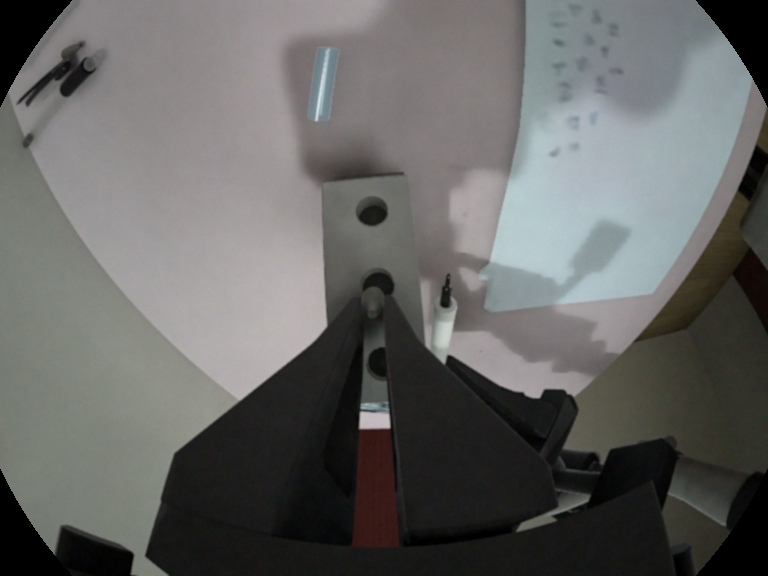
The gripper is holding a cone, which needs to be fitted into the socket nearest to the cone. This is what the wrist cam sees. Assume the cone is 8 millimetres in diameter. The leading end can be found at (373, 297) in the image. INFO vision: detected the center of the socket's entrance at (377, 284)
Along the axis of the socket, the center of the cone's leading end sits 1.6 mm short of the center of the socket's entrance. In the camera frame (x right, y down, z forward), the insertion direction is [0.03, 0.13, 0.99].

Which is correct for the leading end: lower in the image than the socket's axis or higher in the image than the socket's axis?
lower
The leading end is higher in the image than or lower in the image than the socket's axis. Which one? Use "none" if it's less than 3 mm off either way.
lower
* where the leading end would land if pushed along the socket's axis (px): (373, 297)
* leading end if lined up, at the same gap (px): (377, 284)
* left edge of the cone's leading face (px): (362, 297)
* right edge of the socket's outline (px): (394, 284)
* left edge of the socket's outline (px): (359, 284)
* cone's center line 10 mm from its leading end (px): (372, 306)
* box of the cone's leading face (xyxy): [362, 286, 384, 307]
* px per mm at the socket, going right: 2.7
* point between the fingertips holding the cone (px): (373, 309)
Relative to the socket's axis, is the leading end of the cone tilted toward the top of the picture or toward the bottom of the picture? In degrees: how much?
25 degrees up
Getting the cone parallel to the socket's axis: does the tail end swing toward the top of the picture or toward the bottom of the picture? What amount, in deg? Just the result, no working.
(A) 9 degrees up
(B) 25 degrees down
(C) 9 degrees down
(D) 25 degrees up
D
